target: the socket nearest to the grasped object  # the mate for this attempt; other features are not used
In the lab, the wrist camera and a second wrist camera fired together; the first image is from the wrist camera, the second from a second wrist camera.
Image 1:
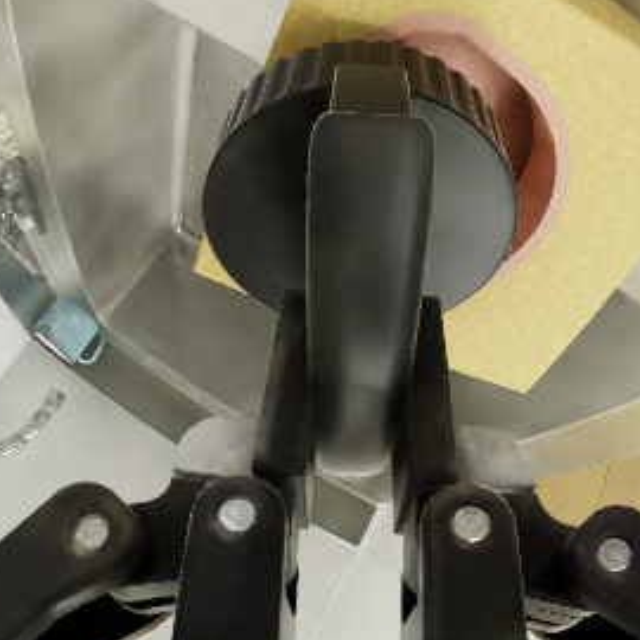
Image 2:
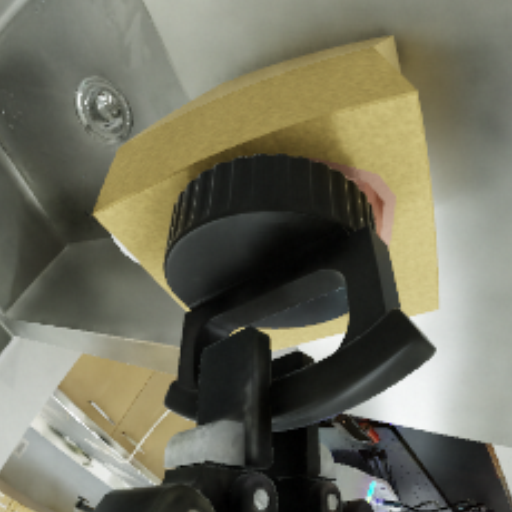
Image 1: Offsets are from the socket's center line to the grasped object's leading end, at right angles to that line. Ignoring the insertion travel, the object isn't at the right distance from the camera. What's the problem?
It's too close to the camera.

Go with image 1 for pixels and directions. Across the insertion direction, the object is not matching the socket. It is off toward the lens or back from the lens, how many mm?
Toward the lens, 4.9 mm.

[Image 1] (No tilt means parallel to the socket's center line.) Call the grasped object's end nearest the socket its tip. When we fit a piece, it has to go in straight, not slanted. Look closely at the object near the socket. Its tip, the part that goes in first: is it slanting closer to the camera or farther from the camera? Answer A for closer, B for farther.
A

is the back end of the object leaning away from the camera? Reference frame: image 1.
yes

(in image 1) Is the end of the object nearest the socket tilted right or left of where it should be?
left

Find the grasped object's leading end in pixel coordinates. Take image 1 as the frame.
(361, 172)

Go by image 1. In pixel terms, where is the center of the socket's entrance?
(422, 180)

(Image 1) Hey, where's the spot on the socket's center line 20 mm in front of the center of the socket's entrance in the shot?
(425, 220)

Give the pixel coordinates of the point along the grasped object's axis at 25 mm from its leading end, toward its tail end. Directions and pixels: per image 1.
(358, 242)

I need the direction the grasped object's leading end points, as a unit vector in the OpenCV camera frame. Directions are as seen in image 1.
[-0.01, -0.63, 0.77]

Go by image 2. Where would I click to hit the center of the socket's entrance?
(291, 246)

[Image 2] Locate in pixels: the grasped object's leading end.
(273, 230)

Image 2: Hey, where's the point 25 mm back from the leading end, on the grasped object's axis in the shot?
(272, 292)

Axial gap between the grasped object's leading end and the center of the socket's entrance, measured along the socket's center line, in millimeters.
6.9 mm

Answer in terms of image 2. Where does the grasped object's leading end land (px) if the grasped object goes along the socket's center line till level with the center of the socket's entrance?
(271, 217)

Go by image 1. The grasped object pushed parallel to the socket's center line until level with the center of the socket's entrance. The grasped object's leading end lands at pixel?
(362, 160)
